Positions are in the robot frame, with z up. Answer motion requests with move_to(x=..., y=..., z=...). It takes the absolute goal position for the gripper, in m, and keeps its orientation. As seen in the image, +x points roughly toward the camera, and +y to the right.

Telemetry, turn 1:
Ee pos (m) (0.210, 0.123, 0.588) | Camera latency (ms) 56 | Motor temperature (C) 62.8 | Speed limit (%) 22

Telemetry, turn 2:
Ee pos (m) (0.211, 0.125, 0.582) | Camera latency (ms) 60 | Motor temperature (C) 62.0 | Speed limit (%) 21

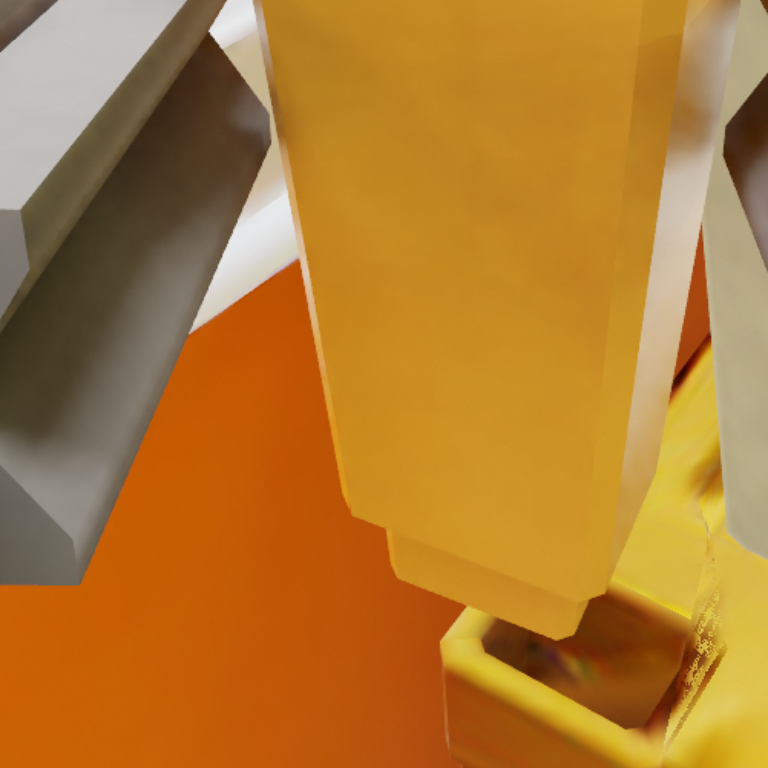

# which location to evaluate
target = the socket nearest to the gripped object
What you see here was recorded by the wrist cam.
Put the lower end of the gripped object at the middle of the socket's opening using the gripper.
move_to(x=0.211, y=0.137, z=0.560)
